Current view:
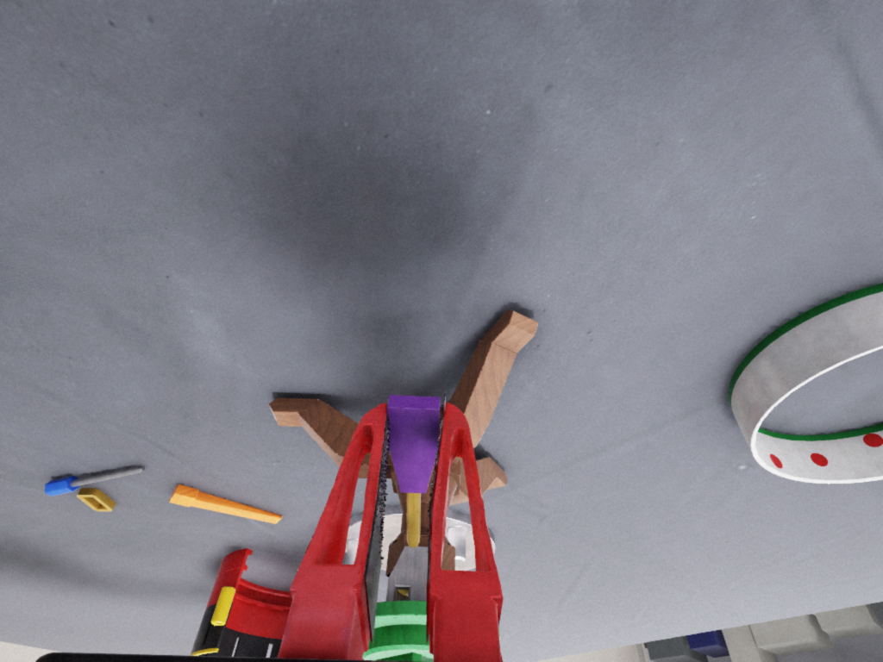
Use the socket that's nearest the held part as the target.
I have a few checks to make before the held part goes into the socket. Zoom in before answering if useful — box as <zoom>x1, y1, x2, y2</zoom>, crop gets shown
<zoom>360, 510, 500, 650</zoom>
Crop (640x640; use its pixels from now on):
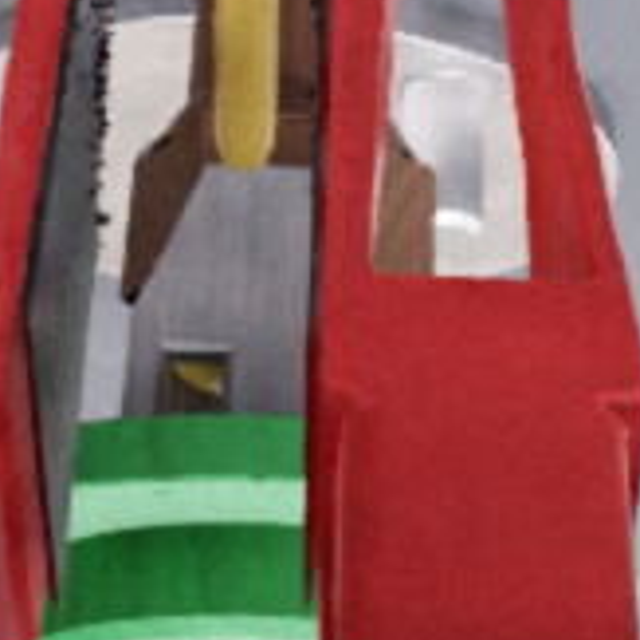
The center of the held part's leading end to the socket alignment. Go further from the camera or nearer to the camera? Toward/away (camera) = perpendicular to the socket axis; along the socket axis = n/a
Nearer
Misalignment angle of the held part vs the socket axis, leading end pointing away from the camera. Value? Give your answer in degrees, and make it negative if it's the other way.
-10.8
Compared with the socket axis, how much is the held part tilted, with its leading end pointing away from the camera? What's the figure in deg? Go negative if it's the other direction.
-10.8
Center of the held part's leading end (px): (246, 149)
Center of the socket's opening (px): (193, 382)
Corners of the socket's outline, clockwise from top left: (165, 347), (227, 349), (222, 419), (158, 416)
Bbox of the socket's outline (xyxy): [158, 347, 227, 419]
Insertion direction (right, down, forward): [0.00, 0.71, 0.71]
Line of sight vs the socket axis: 17.0°
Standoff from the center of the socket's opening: 30 mm
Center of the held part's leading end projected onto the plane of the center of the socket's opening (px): (257, 273)
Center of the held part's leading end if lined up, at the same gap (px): (174, 266)
